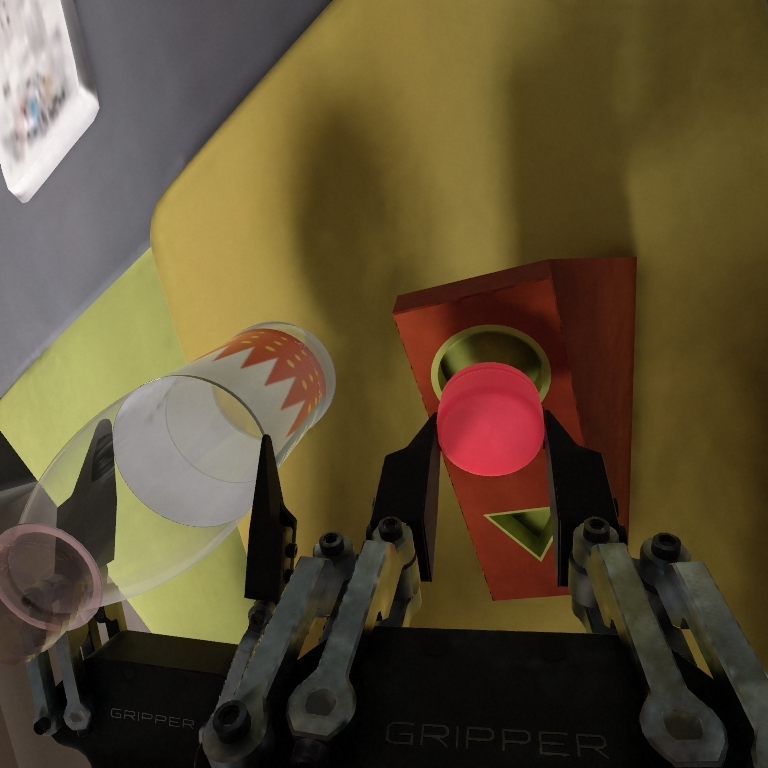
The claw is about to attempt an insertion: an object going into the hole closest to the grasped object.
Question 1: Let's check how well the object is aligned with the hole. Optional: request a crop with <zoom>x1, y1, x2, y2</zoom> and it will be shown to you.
<zoom>400, 300, 590, 490</zoom>
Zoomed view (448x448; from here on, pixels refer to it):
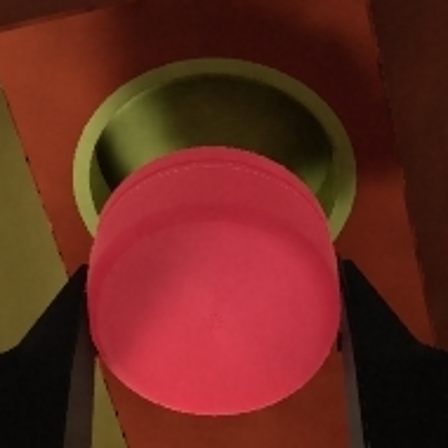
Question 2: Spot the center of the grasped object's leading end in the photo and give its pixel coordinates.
[211, 249]
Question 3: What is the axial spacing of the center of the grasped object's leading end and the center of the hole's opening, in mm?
13.6 mm
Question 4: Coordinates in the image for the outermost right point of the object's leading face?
[331, 251]
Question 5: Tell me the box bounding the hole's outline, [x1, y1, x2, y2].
[89, 73, 339, 282]
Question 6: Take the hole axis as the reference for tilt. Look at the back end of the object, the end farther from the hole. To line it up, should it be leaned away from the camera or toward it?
Away
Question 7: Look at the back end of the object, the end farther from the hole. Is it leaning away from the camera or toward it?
Toward it
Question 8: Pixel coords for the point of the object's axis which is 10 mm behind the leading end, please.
[211, 288]
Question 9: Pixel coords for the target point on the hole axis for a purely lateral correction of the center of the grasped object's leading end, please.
[211, 235]
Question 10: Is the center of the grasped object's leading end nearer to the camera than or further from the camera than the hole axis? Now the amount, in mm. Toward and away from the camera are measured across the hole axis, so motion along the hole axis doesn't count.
Further, 2.2 mm
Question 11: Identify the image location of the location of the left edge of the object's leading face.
[94, 246]
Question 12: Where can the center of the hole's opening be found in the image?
[212, 182]
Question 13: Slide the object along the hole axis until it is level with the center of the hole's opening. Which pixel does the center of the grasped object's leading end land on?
[212, 195]
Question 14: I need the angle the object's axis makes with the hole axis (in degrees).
4°
